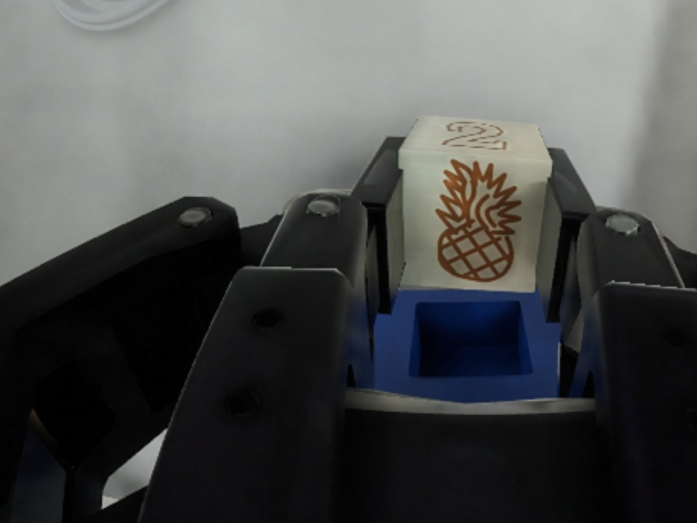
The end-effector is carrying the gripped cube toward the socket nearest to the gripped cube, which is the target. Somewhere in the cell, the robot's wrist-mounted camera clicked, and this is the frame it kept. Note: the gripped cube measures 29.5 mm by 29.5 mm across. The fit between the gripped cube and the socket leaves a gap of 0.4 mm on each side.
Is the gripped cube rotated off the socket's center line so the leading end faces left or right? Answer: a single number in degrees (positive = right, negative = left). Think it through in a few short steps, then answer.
Leading end at (468, 255)
20 mm back along its center line: (474, 176)
If it were straight, that would be at (467, 177)
The difference has a component of 6.2 px right
At about 4.57 px/mm, that's 6.2 / 4.57 = 1.4 mm
Its back end leans asin(1.4 / 20) = 4° that way, so its leading end points left
Answer: -4
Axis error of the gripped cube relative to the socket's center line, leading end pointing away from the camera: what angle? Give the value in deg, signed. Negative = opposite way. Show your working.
If it were straight, the gripped cube would be seen about 58° from end-on
It's seen about 60° from end-on
Its back end leans 60 - 58 = 2° away from the camera, so its leading end points towards the camera
Answer: -2
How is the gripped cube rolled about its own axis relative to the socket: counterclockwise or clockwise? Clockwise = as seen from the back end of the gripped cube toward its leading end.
clockwise
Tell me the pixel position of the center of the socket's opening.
(469, 336)
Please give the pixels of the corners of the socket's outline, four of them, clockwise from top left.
(416, 302), (519, 300), (533, 374), (407, 377)
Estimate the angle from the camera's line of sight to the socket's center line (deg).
49°
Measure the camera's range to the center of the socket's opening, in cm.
12.7 cm
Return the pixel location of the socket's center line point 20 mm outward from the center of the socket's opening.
(467, 274)
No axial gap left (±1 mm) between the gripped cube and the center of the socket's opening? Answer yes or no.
no
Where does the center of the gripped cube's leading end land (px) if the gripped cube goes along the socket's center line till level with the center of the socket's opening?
(470, 336)
